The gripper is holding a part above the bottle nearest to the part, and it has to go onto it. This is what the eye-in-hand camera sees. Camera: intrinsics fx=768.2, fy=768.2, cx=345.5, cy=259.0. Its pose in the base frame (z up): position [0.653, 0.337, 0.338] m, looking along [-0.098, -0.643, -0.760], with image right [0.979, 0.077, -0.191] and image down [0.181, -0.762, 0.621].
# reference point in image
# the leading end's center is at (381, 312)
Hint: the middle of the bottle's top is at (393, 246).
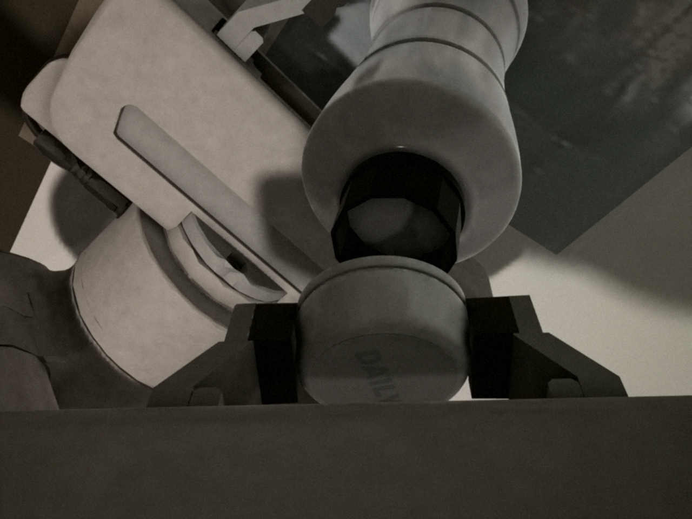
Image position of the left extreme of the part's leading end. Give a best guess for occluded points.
(296, 305)

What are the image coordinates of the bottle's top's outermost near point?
(405, 194)

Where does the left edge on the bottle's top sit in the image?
(331, 231)

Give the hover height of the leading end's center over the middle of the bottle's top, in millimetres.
29.0 mm

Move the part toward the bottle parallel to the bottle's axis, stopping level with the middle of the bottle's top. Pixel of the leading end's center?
(398, 238)

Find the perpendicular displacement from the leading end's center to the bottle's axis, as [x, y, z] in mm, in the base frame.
[-1.0, -2.8, 0.0]

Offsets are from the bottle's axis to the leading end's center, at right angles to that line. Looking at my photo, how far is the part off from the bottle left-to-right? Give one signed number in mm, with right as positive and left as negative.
+0.8 mm

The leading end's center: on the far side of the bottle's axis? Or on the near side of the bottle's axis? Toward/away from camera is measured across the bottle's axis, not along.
near side

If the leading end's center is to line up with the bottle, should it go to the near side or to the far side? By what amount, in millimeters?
far side, 2.9 mm

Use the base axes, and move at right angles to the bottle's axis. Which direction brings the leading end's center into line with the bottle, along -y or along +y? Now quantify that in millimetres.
-y, 2.8 mm

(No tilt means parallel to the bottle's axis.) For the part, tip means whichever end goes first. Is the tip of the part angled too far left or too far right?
Too far left

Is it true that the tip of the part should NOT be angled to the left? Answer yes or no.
yes

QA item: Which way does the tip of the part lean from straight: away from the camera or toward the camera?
The tip leans 6.3° toward the camera.

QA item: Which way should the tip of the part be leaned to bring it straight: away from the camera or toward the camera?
The tip should be leaned 6.3° away from the camera.

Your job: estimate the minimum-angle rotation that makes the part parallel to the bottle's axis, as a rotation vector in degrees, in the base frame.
[-7, -11, 0]
